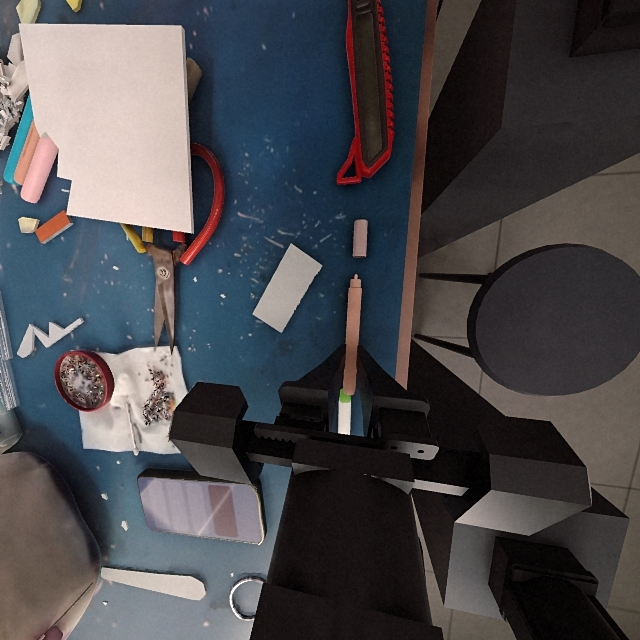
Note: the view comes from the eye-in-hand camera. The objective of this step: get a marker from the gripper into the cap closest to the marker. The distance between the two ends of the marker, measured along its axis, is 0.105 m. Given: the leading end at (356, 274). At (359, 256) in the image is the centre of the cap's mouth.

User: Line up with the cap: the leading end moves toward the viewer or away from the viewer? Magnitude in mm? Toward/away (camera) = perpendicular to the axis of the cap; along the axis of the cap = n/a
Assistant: Can't tell exactly from this view: probably between 3.0 mm toward and 20.0 mm away. A closer look or another angle would help.

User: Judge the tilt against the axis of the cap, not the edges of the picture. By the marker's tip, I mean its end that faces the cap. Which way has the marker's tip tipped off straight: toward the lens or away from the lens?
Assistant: Away from the lens, by 7°.

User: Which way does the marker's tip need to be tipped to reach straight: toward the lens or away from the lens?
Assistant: Toward the lens, by 7°.
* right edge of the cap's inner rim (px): (365, 256)
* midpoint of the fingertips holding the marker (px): (353, 347)
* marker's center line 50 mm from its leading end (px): (352, 331)
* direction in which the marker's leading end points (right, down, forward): [0.05, -1.00, -0.04]
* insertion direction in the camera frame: [0.02, -0.99, -0.15]
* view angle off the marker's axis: 79°
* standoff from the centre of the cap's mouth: 14.8 mm
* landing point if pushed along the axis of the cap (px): (356, 256)
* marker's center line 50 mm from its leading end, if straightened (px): (353, 331)
